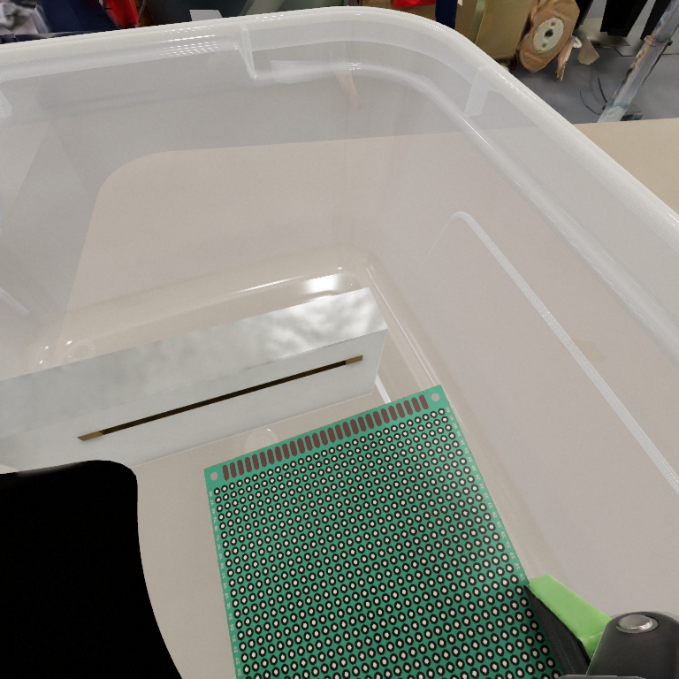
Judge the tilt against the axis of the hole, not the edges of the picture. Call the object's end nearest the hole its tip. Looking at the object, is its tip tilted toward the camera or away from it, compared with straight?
toward

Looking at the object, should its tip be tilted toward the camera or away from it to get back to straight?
away

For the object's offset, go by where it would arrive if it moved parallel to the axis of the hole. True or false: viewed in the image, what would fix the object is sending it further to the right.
False

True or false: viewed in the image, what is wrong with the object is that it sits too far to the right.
True

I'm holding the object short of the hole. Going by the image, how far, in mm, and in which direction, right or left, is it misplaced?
25.5 mm, right

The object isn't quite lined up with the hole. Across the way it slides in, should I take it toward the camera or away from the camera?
away

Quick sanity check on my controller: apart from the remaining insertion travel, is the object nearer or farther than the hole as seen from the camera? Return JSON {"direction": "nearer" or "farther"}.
{"direction": "nearer"}
